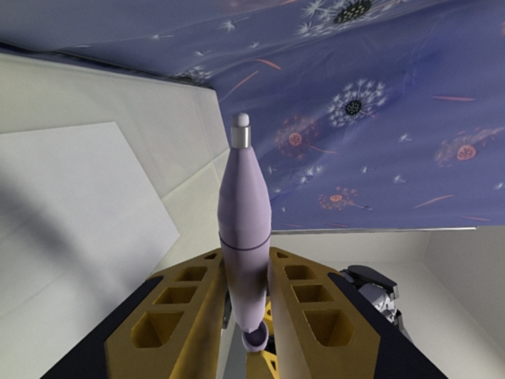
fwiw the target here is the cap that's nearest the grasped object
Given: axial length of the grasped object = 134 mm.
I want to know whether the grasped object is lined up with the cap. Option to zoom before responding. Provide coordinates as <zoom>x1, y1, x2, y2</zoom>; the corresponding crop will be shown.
<zoom>200, 269, 310, 379</zoom>
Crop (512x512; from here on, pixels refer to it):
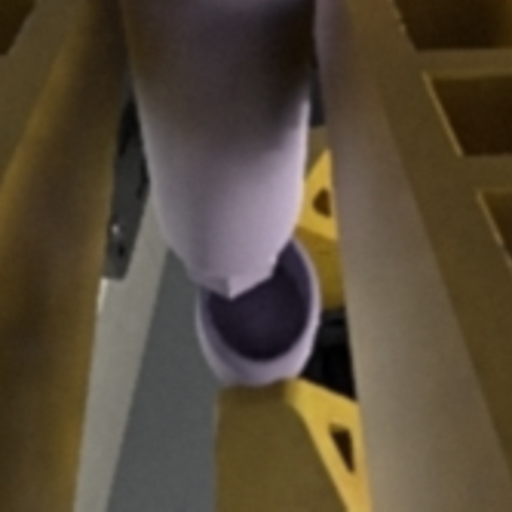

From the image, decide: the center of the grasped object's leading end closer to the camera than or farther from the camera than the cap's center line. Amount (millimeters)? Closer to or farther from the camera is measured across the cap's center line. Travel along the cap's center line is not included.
closer, 1.7 mm

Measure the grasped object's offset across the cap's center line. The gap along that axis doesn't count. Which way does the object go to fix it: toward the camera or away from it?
Away from the camera, 1.7 mm.
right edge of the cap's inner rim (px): (311,300)
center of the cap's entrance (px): (259,290)

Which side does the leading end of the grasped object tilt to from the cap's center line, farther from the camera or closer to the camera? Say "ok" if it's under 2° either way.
ok
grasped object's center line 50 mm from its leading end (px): (222,50)

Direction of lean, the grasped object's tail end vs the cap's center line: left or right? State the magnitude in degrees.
left, 3°

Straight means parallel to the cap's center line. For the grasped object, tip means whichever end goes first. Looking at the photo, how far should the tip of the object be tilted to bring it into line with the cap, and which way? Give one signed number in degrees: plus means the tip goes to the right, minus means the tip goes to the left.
-3°
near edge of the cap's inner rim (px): (252,361)
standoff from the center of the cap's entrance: 27.9 mm
